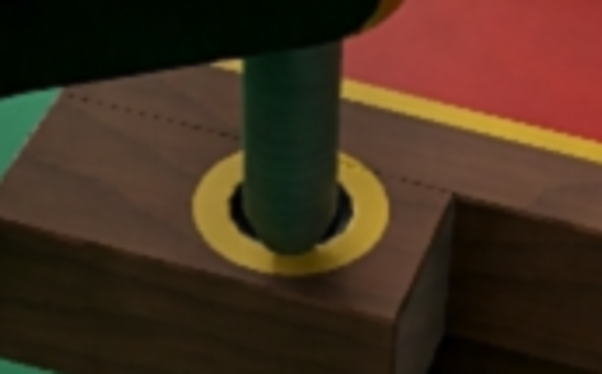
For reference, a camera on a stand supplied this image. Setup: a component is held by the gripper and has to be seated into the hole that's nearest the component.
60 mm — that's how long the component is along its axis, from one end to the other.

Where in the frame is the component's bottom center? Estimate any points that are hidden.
[289, 235]
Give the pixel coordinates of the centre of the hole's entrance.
[291, 206]
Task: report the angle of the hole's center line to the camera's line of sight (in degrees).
47 deg
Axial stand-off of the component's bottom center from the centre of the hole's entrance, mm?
1.0 mm
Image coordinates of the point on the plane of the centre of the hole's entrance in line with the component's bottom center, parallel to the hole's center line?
[289, 245]
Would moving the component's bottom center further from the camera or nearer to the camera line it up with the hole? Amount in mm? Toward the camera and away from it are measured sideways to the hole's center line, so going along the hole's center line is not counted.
further, 3.8 mm
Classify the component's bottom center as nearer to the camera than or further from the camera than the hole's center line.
nearer
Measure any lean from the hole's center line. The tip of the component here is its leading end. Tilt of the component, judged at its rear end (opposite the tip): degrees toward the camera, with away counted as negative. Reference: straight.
5°
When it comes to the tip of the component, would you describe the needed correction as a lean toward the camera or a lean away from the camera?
Toward
